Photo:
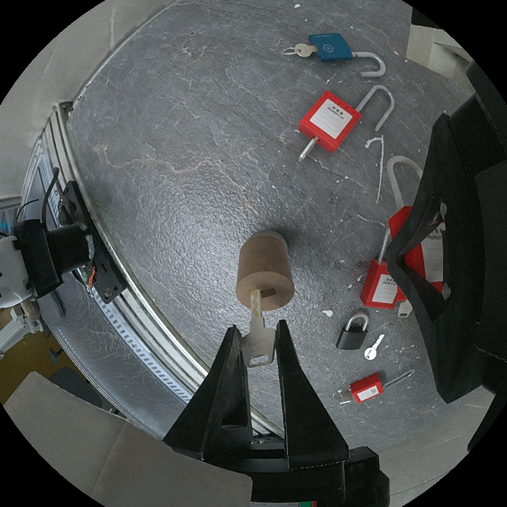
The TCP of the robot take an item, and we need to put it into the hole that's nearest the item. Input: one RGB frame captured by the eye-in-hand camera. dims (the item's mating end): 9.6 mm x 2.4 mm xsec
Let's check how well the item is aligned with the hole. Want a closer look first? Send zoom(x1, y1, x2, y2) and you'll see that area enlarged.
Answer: zoom(210, 260, 320, 370)
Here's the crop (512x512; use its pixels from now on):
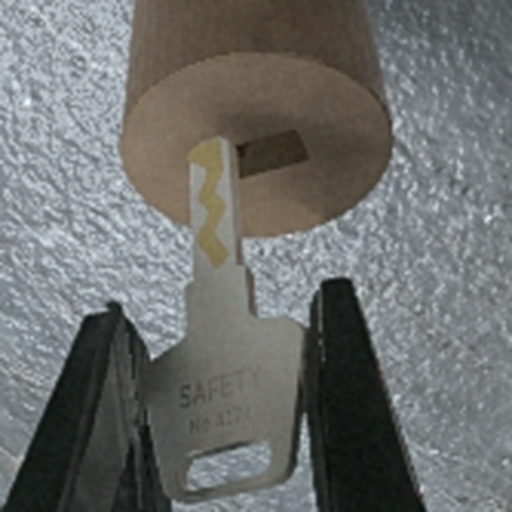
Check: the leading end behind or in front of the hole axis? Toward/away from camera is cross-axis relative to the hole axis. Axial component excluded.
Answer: in front
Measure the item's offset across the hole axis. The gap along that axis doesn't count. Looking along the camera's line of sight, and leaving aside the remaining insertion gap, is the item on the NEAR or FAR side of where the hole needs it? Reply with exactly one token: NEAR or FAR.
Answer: NEAR
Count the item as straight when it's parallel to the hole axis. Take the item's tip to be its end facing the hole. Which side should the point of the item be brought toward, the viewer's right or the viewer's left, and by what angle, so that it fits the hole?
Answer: The viewer's right, 2°
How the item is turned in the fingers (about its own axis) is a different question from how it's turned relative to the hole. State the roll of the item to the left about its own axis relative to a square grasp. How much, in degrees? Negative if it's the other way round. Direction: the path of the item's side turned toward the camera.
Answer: 17
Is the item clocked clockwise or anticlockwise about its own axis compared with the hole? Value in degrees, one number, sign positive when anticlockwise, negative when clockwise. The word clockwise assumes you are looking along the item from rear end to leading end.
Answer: 11
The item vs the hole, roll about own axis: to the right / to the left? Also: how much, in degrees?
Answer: left, 11 degrees
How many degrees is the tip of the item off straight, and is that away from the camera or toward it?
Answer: 5°, toward the camera
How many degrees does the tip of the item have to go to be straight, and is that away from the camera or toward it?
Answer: 5°, away from the camera
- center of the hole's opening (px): (257,157)
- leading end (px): (210,143)
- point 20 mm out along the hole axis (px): (263,260)
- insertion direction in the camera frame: [0.00, -0.60, 0.80]
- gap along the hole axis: 5.6 mm
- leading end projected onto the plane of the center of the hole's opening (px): (210,116)
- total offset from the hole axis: 11.8 mm
